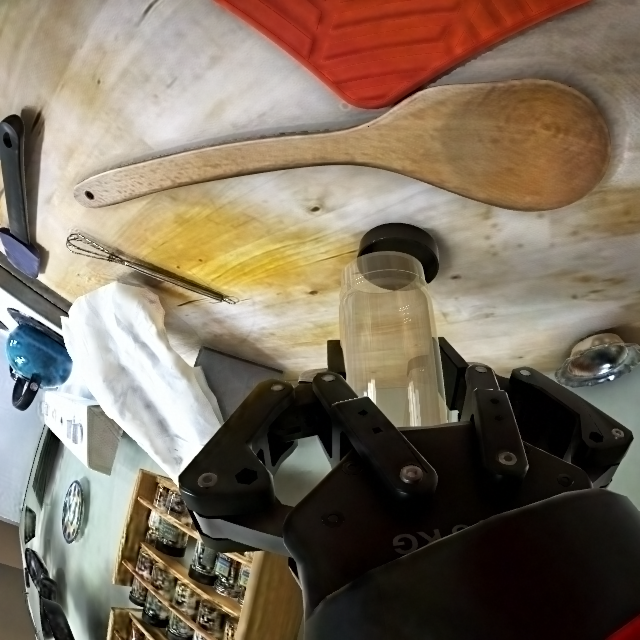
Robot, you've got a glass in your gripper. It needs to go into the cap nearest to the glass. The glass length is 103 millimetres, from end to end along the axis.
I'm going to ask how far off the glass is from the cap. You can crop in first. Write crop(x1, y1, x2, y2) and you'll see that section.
crop(220, 220, 550, 550)
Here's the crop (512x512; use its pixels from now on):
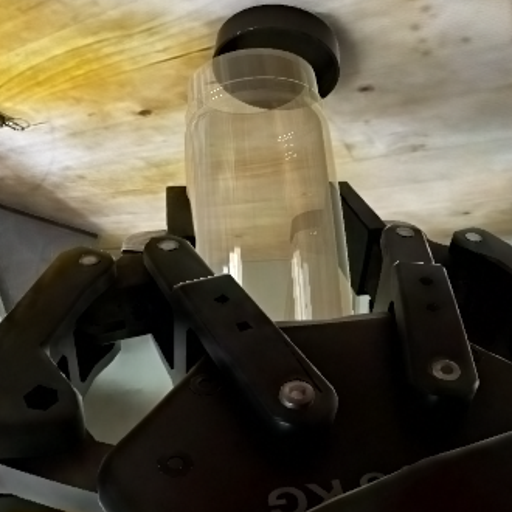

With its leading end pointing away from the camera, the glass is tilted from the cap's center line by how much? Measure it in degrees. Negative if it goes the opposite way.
-7

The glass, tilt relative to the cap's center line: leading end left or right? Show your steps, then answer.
Leading end at [251, 86]
50 mm back along its center line: [265, 226]
If it were straight, that would be at [235, 218]
The difference has a component of 30.7 px right
At about 3.31 px/mm, that's 30.7 / 3.31 = 9.3 mm
Its back end leans asin(9.3 / 50) = 11° that way, so its leading end points left
So: Left

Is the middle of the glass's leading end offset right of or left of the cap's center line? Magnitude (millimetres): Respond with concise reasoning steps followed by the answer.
Leading end at [251, 86], cap at [275, 72]
Gap along the axis ≈ 16.9 mm
Pushed straight in, it lands at [255, 50]
Its miss has a component of 22.1 px left
Scale that way ≈ 2.66 px/mm
Offset = 22.1 / 2.66 = 8.3 mm
So: Left, 8.3 mm

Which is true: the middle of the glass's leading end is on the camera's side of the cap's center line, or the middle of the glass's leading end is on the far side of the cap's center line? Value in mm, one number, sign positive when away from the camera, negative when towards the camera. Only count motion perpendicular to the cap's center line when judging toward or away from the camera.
-11.4

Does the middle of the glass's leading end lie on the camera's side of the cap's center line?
Yes

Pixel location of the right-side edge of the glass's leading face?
[314, 82]

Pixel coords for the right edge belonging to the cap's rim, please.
[336, 78]

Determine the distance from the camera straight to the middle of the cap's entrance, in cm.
19.7 cm

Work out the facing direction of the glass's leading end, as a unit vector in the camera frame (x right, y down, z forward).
[-0.01, -0.91, 0.41]

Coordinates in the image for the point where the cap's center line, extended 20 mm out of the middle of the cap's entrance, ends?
[272, 114]

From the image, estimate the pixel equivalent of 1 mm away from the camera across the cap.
1.7
